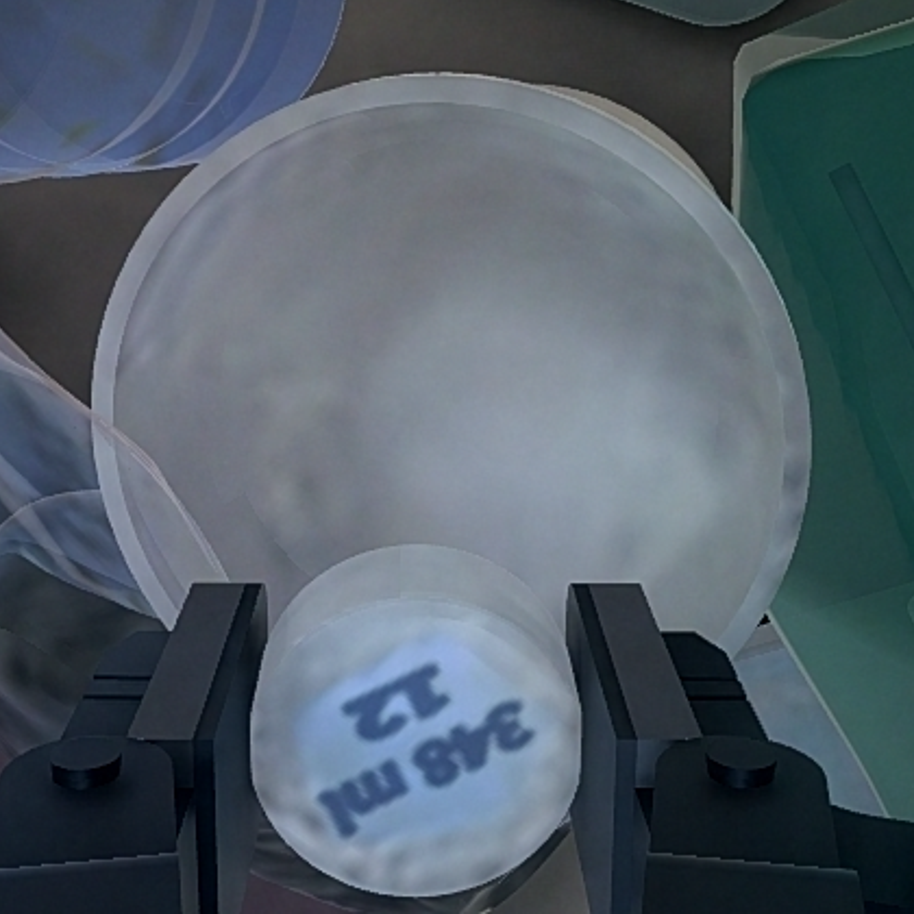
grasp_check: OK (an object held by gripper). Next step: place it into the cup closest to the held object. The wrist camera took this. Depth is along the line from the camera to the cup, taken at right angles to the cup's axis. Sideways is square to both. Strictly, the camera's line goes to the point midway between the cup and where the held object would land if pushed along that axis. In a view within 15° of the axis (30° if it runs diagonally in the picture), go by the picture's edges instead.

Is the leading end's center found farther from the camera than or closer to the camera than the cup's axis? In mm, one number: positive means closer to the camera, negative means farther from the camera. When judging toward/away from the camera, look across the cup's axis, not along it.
-18
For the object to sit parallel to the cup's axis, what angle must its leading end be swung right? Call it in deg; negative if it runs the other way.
11
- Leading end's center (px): (416, 687)
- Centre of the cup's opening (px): (437, 447)
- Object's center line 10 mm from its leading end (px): (416, 736)
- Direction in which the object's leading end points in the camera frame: [-0.03, -0.27, 0.96]
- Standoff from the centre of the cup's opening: 13 mm
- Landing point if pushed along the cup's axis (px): (439, 633)
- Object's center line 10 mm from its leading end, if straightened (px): (395, 733)
